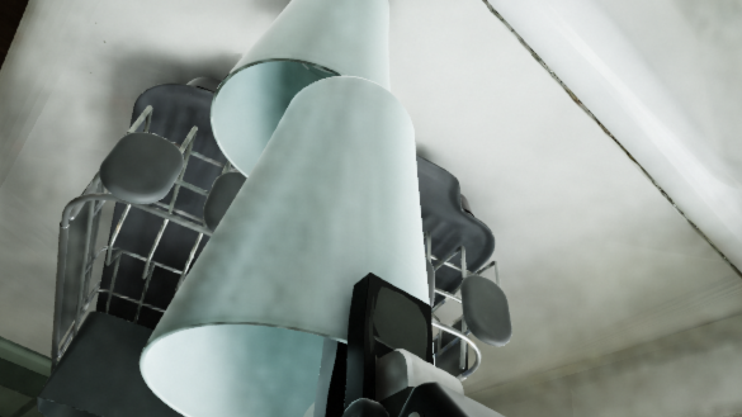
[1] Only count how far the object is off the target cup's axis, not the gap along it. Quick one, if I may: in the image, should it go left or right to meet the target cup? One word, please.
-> left
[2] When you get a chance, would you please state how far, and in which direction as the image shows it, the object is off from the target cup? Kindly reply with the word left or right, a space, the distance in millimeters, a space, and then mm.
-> right 20.3 mm
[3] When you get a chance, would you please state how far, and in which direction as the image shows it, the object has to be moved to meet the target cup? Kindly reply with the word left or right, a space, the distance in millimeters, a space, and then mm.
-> left 20.3 mm
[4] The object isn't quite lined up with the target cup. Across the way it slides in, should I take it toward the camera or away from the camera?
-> away
